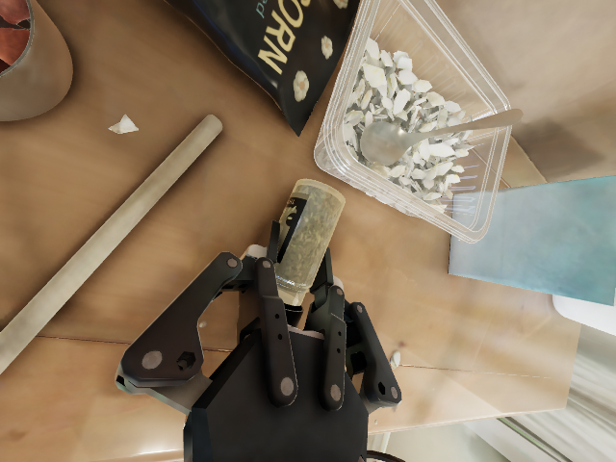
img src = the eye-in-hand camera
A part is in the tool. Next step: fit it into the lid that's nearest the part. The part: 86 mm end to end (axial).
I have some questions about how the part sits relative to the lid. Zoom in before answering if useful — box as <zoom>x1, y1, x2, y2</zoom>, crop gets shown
<zoom>220, 180, 410, 370</zoom>
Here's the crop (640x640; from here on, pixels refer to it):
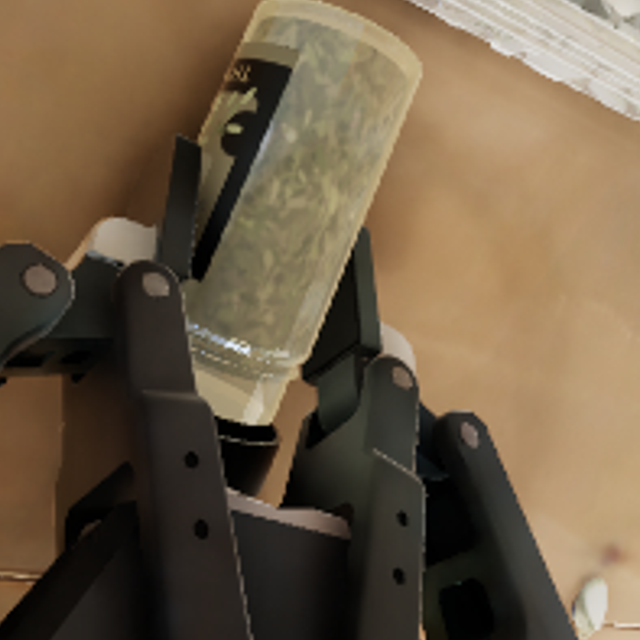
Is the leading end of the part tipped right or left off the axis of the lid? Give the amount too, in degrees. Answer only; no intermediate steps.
1 deg left
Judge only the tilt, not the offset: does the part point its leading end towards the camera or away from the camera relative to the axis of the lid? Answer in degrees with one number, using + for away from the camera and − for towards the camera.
1
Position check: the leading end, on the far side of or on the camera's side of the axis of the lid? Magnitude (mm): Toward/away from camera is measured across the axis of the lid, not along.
Hard to tell from this view: probably between 0.0 mm and 14.0 mm to the far side. A closer look or another angle would help.
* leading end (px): [194, 385]
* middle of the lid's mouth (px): [186, 399]
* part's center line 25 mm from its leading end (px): [238, 280]
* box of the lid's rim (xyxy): [92, 360, 275, 442]
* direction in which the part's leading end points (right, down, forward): [-0.38, 0.92, -0.12]
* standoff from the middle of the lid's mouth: 2.5 mm
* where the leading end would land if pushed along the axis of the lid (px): [189, 396]
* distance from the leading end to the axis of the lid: 3.6 mm
